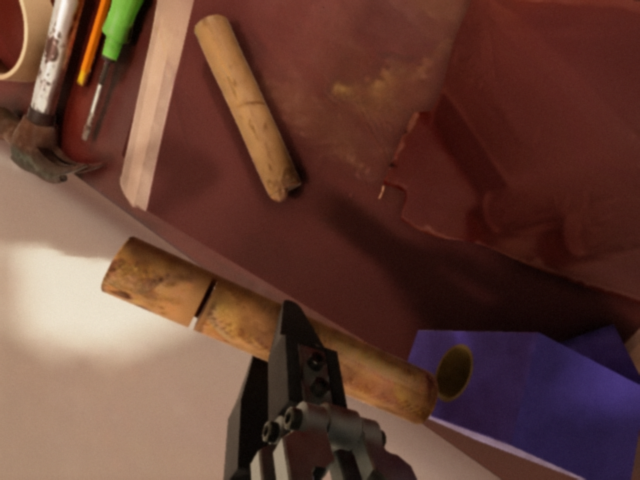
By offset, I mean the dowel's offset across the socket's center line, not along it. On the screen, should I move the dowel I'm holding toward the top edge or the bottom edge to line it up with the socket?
top
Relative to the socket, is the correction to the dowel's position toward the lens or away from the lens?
Away from the lens
